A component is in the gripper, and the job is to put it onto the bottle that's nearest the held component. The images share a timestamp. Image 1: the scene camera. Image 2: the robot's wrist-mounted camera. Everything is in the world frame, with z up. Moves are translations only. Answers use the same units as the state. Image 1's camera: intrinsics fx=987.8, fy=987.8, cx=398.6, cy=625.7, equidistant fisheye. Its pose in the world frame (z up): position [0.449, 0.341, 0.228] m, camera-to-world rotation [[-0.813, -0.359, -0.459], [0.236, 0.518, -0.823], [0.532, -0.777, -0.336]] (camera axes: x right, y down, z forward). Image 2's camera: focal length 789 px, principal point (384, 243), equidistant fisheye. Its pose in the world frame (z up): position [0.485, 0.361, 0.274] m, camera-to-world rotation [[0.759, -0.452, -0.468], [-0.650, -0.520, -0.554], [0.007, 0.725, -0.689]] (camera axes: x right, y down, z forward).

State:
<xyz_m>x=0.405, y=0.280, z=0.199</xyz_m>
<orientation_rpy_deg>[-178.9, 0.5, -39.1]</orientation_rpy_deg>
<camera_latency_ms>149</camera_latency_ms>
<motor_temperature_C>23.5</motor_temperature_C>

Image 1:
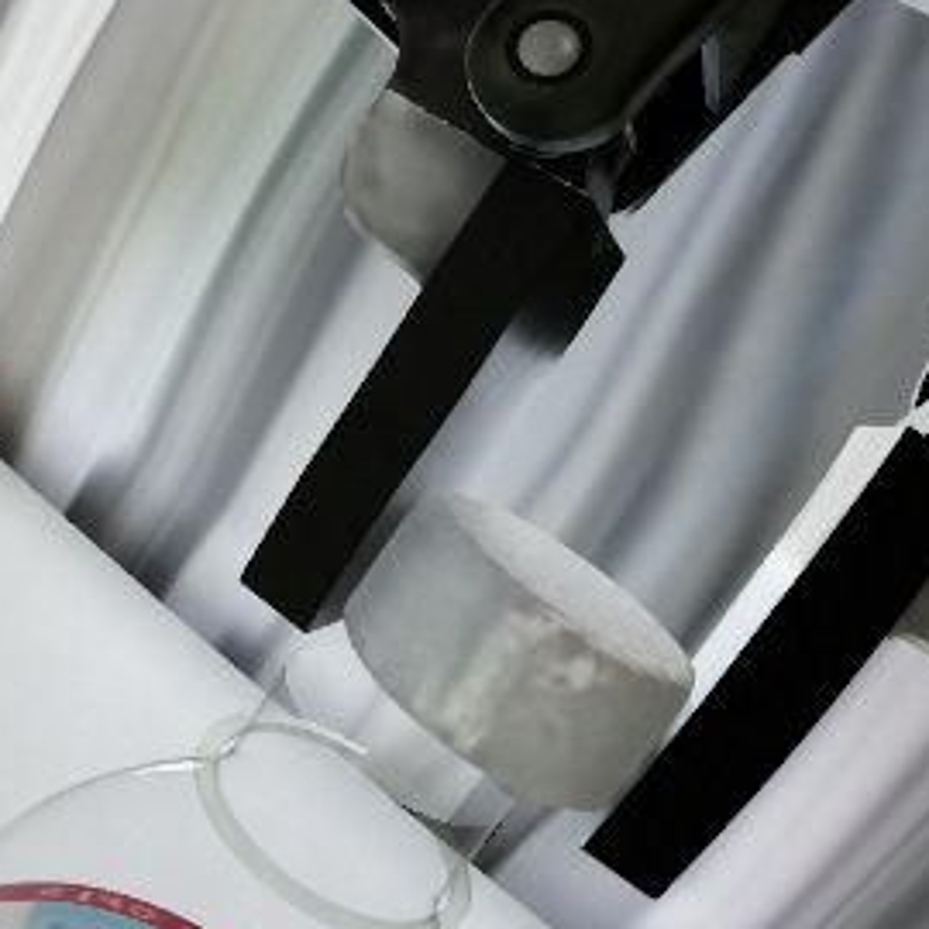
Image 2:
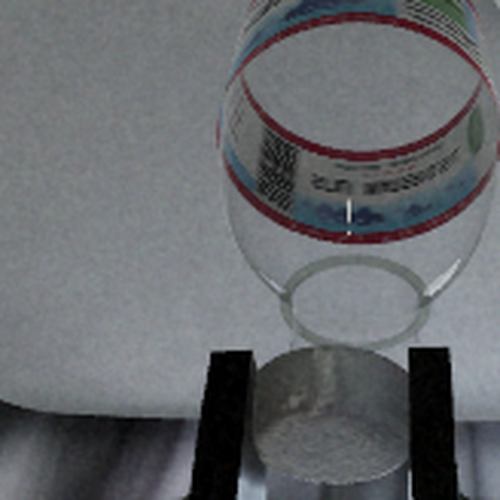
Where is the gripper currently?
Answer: x=0.405, y=0.280, z=0.199

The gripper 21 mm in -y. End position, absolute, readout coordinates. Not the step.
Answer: x=0.405, y=0.259, z=0.199

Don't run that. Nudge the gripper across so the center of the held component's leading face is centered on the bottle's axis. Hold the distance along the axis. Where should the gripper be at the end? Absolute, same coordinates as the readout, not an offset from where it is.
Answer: x=0.409, y=0.280, z=0.199

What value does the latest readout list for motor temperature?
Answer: 23.5 C
